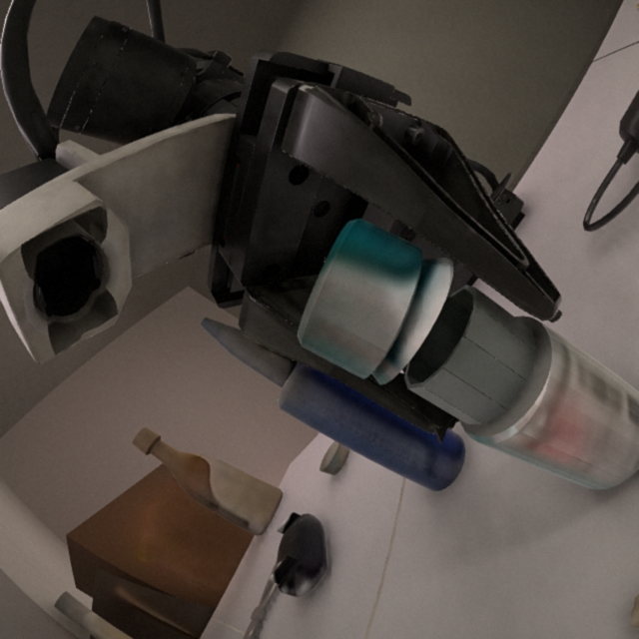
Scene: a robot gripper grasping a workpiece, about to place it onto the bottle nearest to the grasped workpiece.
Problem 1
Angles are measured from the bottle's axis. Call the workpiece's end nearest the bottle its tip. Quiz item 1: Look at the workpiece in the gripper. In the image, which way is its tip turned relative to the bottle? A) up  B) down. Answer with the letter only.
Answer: A

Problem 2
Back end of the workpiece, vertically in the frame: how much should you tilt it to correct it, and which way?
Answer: 2°, up

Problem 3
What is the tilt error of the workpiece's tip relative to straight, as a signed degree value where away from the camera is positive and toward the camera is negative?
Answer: -3°
